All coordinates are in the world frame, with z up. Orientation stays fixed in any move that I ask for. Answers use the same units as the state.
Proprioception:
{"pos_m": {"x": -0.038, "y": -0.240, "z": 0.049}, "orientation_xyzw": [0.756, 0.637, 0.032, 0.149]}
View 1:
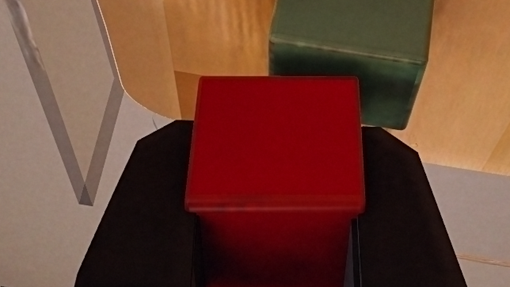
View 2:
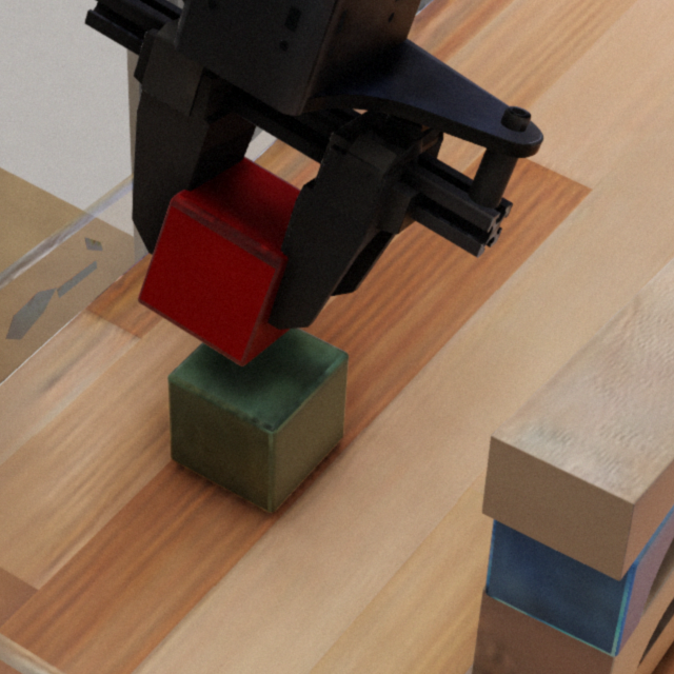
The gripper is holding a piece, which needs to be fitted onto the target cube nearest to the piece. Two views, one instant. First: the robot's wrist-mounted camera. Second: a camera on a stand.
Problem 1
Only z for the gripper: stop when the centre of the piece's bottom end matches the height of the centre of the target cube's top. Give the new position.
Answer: {"x": -0.038, "y": -0.240, "z": 0.039}
